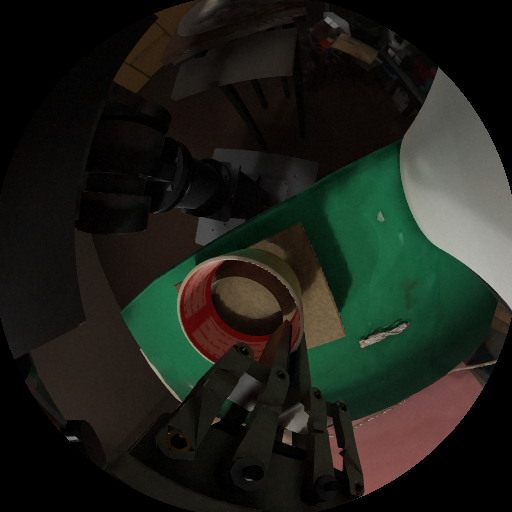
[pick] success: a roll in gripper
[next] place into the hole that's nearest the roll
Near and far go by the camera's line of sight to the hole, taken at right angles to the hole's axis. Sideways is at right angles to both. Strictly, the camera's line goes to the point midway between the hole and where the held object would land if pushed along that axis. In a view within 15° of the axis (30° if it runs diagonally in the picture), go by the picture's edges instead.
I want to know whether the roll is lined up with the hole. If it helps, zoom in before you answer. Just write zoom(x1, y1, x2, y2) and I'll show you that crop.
zoom(80, 130, 360, 410)
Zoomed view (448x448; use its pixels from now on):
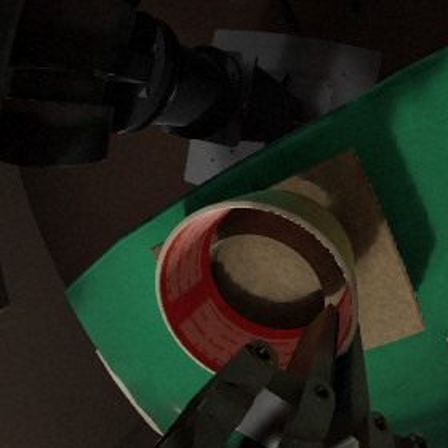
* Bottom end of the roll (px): (275, 267)
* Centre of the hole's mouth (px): (255, 300)
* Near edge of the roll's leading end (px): (319, 203)
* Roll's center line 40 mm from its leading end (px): (253, 299)
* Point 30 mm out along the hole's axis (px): (236, 326)
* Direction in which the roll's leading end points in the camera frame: [0.20, -0.12, 0.97]
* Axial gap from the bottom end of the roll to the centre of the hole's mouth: 11.1 mm
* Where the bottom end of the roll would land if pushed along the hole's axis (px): (281, 259)
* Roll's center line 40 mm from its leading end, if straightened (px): (247, 304)
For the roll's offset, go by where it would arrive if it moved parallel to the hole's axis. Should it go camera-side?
No.
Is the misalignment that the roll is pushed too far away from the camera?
No
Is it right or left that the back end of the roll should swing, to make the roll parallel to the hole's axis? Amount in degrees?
Left, 1°
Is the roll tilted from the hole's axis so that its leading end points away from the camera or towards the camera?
Away
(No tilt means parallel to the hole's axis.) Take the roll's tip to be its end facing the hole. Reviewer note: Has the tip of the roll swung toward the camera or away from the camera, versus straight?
The tip has swung 5° away from the camera.
